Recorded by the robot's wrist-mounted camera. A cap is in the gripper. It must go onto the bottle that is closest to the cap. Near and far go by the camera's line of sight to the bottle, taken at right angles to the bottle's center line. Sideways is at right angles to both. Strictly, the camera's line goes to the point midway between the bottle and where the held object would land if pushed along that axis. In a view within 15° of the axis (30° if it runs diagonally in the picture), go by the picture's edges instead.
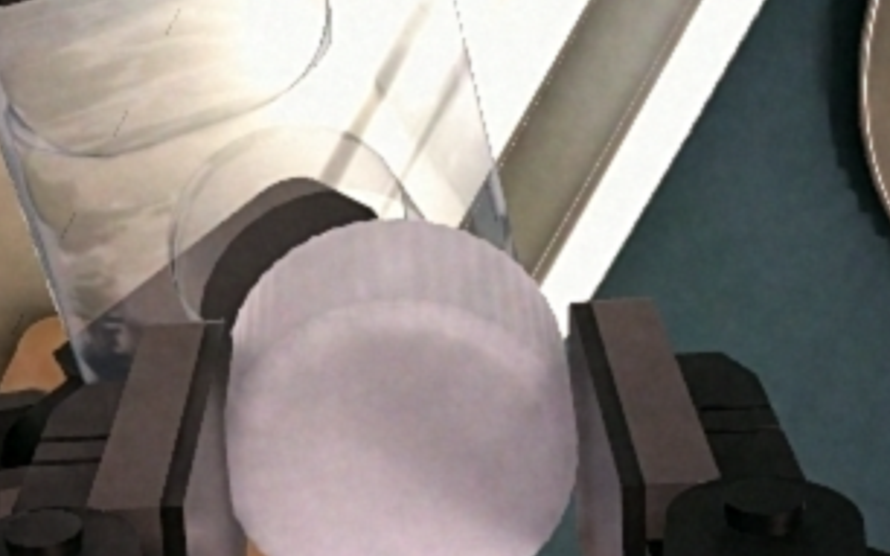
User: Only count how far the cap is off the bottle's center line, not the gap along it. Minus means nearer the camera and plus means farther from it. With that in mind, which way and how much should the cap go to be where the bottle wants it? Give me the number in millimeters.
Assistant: -1.6 mm
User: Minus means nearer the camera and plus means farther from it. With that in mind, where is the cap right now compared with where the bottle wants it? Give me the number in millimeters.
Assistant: +1.6 mm
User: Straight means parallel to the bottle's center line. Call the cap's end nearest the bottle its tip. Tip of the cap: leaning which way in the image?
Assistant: Right
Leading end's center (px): (395, 368)
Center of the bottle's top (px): (287, 236)
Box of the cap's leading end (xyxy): [226, 215, 566, 512]
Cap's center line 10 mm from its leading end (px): (397, 430)
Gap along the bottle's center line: 27.0 mm
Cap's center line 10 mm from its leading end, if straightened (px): (430, 427)
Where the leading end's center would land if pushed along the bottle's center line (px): (318, 234)
